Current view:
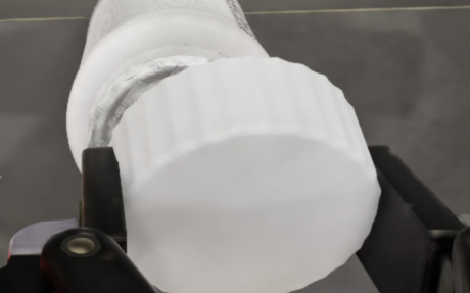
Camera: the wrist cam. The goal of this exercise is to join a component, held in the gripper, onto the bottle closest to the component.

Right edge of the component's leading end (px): (358, 131)
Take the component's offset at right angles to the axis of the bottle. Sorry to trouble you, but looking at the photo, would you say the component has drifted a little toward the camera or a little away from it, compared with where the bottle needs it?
toward
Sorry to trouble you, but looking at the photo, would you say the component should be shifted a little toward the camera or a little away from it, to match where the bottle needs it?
away
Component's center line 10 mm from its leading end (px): (238, 191)
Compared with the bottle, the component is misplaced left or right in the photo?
Right
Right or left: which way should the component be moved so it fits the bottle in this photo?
left
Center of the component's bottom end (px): (230, 155)
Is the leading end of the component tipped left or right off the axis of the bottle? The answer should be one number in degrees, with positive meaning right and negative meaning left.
-0.2
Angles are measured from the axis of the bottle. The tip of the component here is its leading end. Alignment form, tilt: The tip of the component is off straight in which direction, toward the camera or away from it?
The tip is off straight by 22.6° toward the camera.
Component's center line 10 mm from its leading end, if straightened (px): (235, 175)
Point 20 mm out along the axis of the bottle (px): (184, 182)
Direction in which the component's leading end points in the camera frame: [-0.04, -0.68, 0.73]
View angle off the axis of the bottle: 21.3°
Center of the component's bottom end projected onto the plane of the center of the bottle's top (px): (224, 134)
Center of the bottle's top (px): (179, 146)
